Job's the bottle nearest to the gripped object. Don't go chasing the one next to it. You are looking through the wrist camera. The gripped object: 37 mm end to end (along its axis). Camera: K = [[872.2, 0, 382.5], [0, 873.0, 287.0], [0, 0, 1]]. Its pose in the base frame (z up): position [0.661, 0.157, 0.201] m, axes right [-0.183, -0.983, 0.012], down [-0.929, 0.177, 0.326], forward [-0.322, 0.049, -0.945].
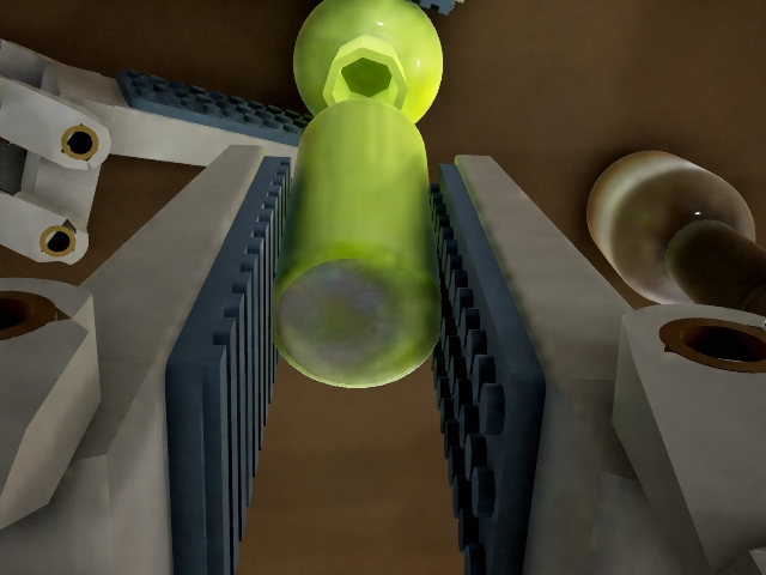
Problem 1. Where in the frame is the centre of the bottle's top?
[365, 91]

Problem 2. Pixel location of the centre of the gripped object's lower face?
[361, 156]

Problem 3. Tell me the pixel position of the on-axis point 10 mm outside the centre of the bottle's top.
[364, 99]

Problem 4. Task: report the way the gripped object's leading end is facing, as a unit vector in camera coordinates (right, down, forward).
[0.00, -0.57, 0.82]

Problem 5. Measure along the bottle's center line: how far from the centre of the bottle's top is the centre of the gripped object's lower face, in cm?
Hard to tell when looking along the axis: roughly 1.50 to 2.90 cm. A look from the side would settle it.

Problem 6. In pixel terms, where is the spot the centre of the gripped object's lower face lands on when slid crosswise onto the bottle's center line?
[364, 109]

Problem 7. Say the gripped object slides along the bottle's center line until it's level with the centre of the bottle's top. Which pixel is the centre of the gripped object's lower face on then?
[363, 131]

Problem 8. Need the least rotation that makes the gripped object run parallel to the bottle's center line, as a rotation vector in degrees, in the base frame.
[3, 15, 0]

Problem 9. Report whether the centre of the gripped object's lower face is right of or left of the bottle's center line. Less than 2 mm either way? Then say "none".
none

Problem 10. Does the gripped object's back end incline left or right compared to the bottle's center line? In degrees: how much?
Left, 1°

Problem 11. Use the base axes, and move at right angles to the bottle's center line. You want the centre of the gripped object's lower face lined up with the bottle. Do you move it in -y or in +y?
-y

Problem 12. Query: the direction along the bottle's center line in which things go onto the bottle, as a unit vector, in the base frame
[0.00, 0.00, -1.00]

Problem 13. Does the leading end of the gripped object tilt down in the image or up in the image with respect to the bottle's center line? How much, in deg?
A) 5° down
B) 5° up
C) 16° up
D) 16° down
C

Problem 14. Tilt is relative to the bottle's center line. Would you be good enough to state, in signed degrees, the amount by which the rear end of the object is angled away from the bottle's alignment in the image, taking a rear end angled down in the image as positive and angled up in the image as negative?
+16°

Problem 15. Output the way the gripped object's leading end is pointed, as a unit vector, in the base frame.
[0.26, -0.06, -0.96]

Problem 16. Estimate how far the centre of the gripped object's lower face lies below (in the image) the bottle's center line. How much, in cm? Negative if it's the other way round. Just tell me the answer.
0.61

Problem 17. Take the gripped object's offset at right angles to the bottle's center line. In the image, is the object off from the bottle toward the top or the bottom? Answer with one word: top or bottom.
bottom
